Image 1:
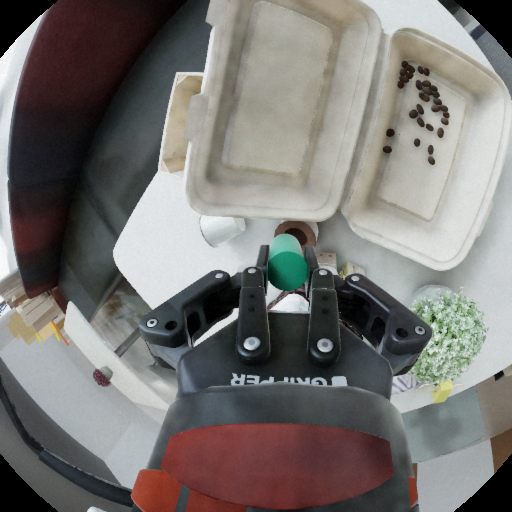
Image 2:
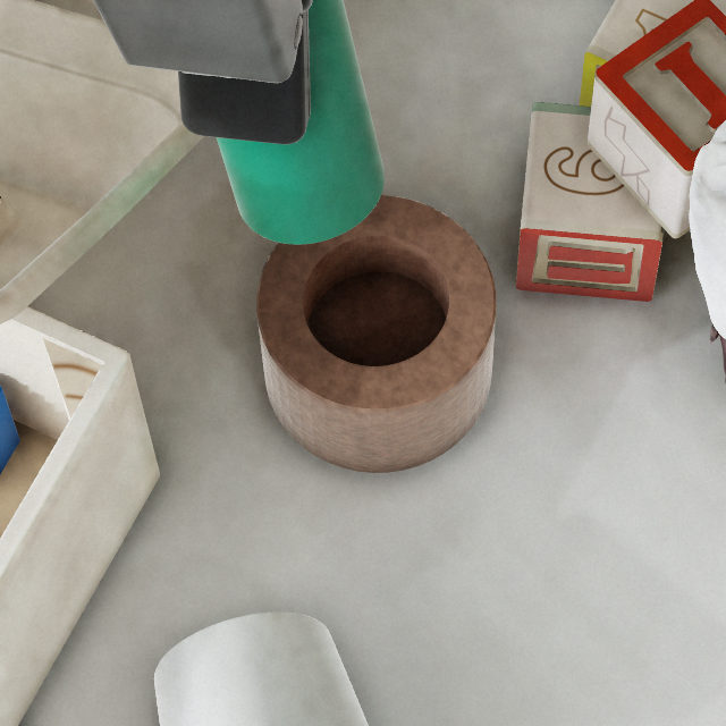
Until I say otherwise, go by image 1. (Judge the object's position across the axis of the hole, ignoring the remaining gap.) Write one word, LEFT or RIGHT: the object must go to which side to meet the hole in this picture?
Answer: RIGHT
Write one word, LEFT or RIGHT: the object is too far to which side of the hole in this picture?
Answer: LEFT
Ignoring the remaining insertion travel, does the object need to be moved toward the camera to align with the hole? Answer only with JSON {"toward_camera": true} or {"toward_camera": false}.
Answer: {"toward_camera": false}
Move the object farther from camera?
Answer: Yes
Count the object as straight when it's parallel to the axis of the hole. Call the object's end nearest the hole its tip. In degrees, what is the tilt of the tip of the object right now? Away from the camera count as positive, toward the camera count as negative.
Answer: +15°
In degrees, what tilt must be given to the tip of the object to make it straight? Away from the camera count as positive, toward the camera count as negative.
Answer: -15°
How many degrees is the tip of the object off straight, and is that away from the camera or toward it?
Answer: 15°, away from the camera
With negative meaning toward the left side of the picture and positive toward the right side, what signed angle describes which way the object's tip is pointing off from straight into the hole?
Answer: -8°
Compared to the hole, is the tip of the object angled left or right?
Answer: Left.
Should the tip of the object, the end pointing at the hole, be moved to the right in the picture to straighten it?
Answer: Yes
